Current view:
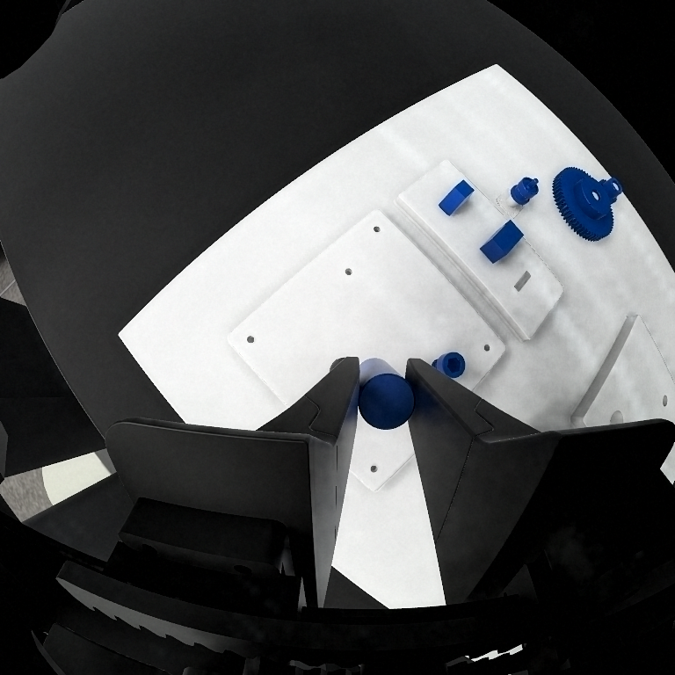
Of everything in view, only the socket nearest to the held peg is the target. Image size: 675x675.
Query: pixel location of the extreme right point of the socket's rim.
(363, 373)
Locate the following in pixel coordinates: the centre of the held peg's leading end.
(374, 377)
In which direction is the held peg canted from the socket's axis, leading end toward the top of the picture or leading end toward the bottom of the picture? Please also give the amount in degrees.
up, 9 deg
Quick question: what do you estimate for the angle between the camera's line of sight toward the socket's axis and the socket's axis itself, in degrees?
7 deg
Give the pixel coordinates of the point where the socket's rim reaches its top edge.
(346, 356)
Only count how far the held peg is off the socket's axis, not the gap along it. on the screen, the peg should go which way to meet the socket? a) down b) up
b
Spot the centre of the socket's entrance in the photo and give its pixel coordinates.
(346, 373)
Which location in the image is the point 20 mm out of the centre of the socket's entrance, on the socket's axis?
(352, 371)
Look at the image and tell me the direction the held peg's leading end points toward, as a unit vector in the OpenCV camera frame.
[0.03, -0.03, 1.00]
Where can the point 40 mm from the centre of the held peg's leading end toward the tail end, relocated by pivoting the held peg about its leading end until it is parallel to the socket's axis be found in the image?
(400, 374)
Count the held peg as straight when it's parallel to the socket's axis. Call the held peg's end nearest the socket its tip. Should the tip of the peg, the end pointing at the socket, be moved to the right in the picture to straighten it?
No
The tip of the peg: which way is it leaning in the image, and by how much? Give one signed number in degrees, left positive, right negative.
-7°
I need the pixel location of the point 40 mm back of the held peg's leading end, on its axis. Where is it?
(383, 396)
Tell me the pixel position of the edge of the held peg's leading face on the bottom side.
(374, 396)
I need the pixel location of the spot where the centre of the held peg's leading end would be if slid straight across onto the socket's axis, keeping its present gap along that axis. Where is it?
(355, 371)
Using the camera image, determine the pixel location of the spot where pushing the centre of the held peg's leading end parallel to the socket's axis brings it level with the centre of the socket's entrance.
(362, 378)
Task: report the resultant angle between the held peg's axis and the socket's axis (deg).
12 deg
